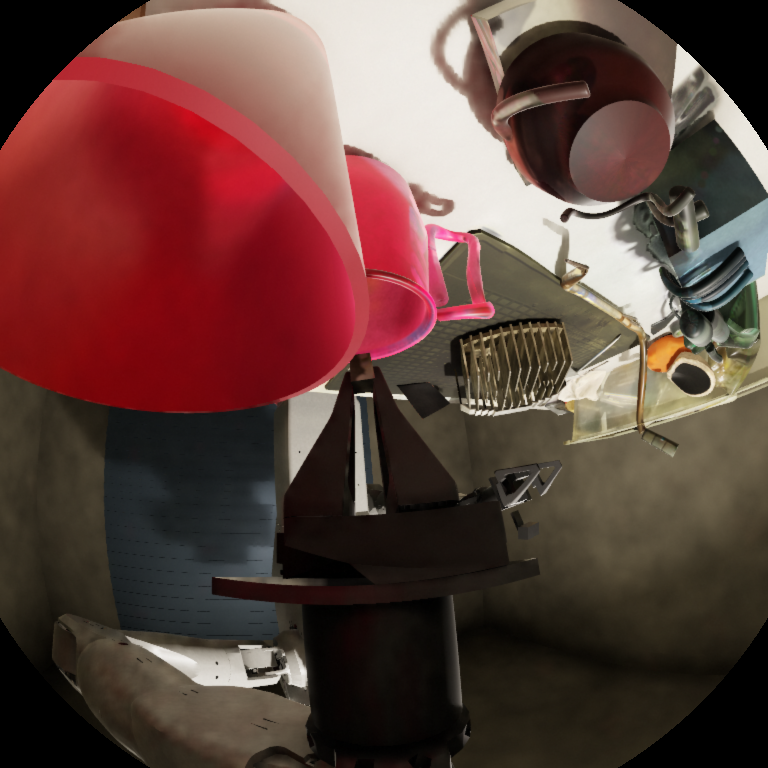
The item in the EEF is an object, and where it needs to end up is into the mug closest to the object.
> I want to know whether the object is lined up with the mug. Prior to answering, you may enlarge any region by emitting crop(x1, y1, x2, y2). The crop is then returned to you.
crop(220, 130, 570, 480)
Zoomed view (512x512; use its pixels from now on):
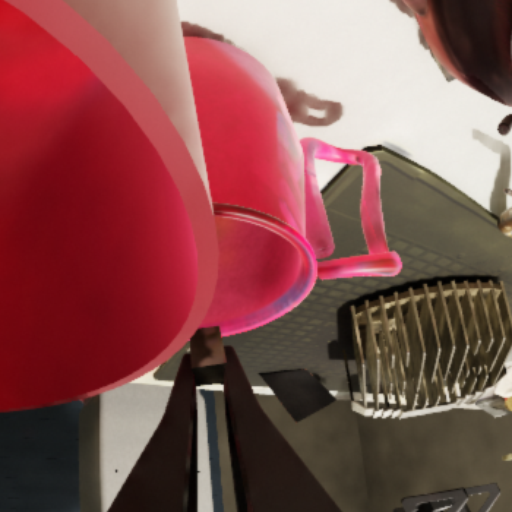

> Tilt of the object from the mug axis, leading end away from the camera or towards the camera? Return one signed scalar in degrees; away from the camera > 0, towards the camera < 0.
4

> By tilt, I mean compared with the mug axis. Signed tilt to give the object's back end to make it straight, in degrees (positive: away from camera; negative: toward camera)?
+4°

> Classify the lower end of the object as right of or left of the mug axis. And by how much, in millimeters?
4.7 mm right

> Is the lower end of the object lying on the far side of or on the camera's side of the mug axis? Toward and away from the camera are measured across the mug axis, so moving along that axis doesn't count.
camera's side

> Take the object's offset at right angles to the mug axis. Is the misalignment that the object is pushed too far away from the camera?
No
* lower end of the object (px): (204, 338)
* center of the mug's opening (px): (188, 289)
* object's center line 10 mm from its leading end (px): (206, 366)
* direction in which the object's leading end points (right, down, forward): [-0.09, -0.92, 0.39]
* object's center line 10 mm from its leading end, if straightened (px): (206, 367)
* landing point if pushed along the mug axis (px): (201, 280)
